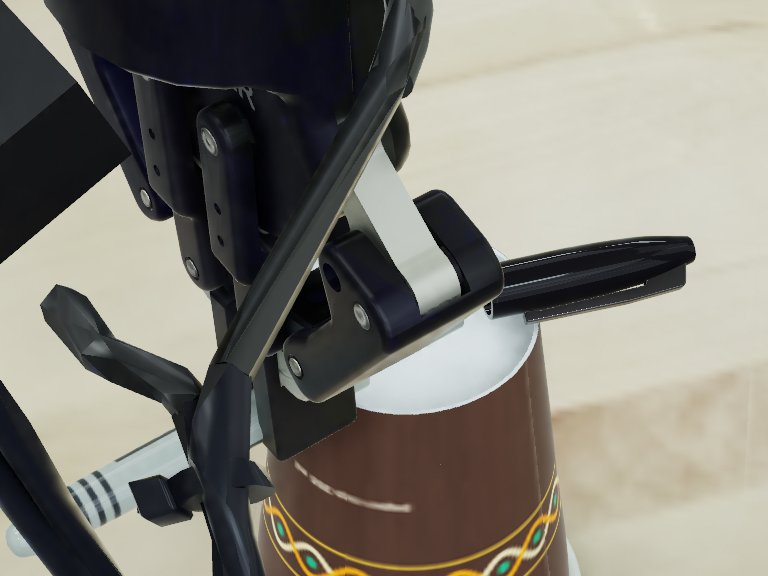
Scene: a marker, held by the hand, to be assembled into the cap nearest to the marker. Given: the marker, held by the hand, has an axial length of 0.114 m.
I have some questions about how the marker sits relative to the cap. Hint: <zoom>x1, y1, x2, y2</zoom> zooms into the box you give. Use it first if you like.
<zoom>430, 230, 550, 350</zoom>
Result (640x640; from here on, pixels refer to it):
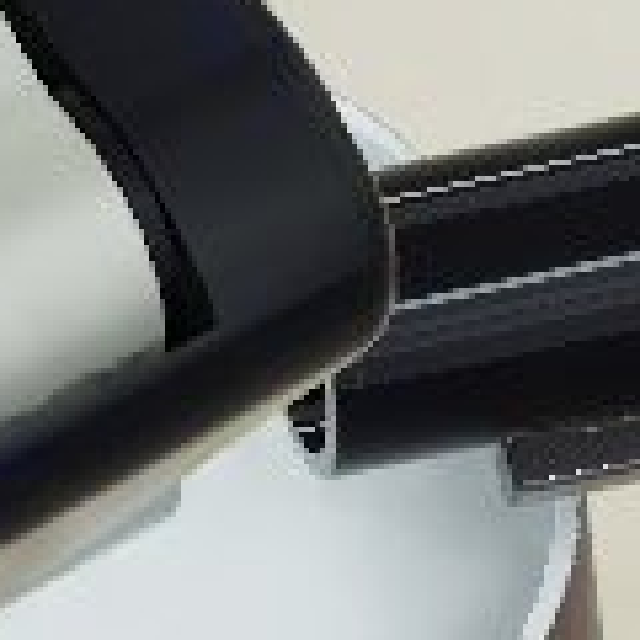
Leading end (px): (120, 427)
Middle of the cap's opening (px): (292, 338)
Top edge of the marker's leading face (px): (75, 332)
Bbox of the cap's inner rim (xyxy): [257, 221, 327, 453]
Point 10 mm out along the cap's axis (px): (71, 386)
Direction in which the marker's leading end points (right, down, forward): [0.83, -0.43, 0.35]
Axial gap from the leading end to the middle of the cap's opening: 10 mm
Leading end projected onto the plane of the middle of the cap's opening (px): (337, 380)
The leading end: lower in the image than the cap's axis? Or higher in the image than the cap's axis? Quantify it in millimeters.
Lower, 2 mm
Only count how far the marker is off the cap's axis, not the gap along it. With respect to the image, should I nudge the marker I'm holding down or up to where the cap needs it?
up
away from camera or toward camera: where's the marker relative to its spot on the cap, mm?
toward camera, 7 mm
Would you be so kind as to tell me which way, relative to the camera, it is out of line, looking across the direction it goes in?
Toward the camera
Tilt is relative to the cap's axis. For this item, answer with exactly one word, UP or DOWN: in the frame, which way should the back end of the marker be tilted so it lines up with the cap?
UP
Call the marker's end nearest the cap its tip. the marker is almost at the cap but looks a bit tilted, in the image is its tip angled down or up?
its tip is angled up.
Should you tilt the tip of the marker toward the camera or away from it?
toward
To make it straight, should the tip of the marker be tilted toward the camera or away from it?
The tip should be tilted 11.0° toward the camera.
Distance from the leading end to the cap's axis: 7 mm
